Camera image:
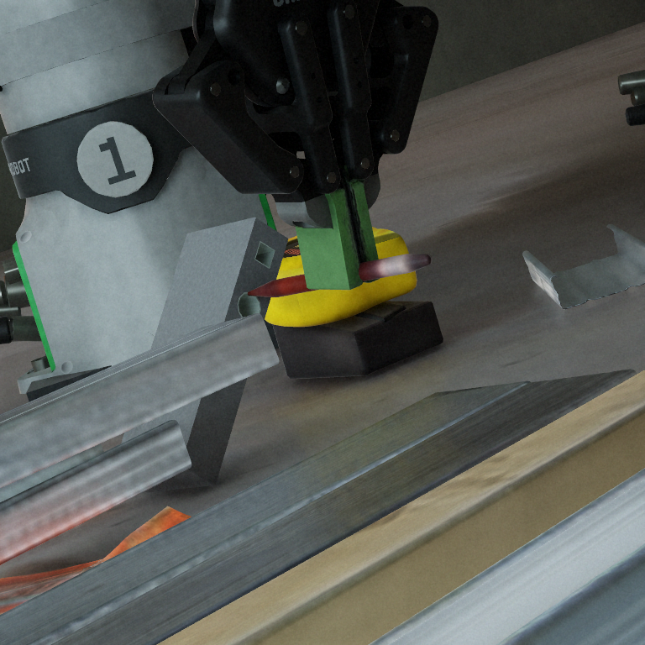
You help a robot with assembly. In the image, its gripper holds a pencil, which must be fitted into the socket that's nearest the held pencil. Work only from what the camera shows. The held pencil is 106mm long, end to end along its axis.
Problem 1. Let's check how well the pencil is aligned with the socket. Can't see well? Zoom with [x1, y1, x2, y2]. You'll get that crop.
[220, 240, 320, 340]
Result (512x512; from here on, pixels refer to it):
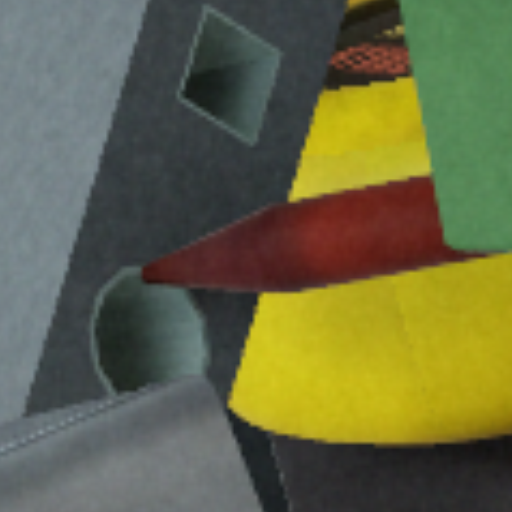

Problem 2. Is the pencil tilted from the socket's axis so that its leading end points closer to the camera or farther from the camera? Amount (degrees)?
1° farther

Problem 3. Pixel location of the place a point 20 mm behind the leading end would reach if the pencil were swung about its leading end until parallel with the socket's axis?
(310, 241)

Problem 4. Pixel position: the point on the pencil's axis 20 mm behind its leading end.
(307, 244)

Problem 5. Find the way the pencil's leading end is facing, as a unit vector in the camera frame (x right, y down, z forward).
[-0.65, 0.11, 0.75]

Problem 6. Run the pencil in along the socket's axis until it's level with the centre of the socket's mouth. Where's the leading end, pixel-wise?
(143, 275)

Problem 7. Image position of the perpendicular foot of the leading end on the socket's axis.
(150, 342)

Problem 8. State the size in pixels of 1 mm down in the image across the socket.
12.8

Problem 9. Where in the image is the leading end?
(144, 275)

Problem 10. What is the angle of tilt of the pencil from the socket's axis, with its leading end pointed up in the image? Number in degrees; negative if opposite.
0

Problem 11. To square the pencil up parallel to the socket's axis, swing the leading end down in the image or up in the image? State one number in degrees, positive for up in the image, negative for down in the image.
0

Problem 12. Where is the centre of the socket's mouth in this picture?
(149, 342)

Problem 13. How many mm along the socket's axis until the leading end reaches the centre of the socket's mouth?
0.1 mm
